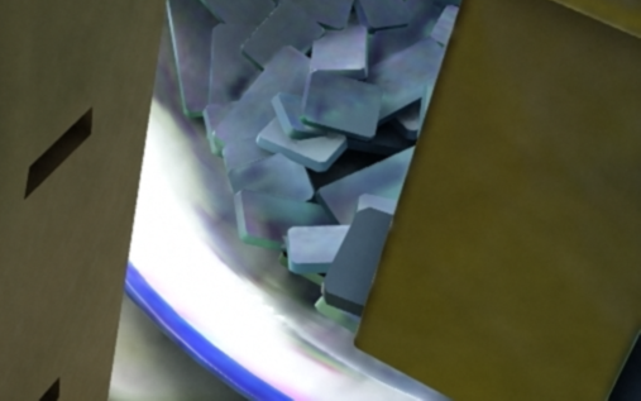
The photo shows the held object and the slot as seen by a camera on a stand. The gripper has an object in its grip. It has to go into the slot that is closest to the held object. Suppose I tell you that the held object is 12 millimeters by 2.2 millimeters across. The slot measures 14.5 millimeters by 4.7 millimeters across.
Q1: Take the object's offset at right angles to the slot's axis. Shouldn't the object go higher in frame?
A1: No
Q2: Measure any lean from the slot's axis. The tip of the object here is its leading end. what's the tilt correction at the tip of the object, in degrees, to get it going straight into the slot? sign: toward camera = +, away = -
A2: +4.7°
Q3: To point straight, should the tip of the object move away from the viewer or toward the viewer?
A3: toward
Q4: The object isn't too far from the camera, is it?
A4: Yes, it is.
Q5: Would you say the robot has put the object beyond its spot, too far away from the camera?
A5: Yes
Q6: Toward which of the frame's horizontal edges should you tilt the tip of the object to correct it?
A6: Toward the top edge
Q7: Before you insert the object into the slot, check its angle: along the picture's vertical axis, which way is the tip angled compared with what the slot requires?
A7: Down
